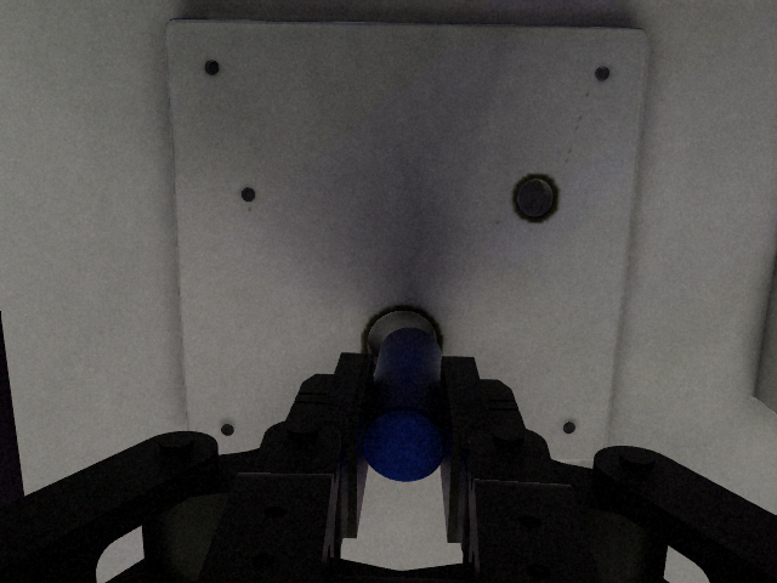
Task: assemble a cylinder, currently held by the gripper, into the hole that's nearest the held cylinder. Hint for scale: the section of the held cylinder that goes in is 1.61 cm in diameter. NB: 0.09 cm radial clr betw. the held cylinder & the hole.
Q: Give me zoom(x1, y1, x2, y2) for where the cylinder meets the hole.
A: zoom(300, 280, 530, 510)
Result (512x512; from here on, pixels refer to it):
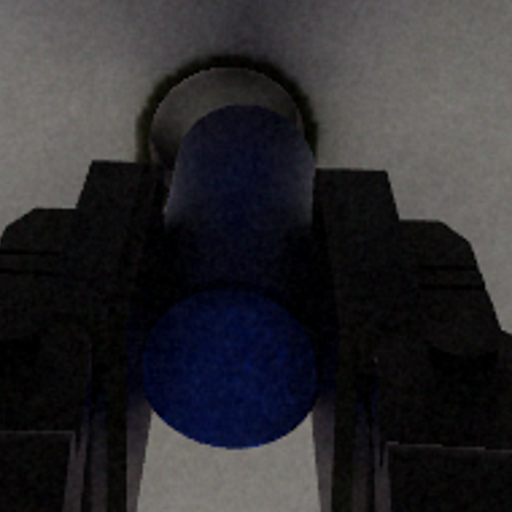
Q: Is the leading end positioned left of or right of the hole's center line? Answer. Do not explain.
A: right
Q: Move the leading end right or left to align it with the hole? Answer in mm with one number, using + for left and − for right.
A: 1.5
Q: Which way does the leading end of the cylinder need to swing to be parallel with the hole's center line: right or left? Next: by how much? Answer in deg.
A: left, 5 deg
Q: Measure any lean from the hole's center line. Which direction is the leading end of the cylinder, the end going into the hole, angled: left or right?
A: right
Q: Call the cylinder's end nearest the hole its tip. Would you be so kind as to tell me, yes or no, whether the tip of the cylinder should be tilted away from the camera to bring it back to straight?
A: No
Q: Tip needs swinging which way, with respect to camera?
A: Toward the camera.
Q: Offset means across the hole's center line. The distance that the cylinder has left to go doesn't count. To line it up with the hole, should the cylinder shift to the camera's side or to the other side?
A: the camera's side
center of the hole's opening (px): [226, 142]
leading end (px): [245, 169]
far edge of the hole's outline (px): [240, 214]
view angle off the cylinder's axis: 20 deg
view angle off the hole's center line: 20 deg
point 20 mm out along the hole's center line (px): [238, 208]
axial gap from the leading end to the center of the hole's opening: 3.4 mm
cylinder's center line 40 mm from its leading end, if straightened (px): [277, 328]
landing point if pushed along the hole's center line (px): [243, 159]
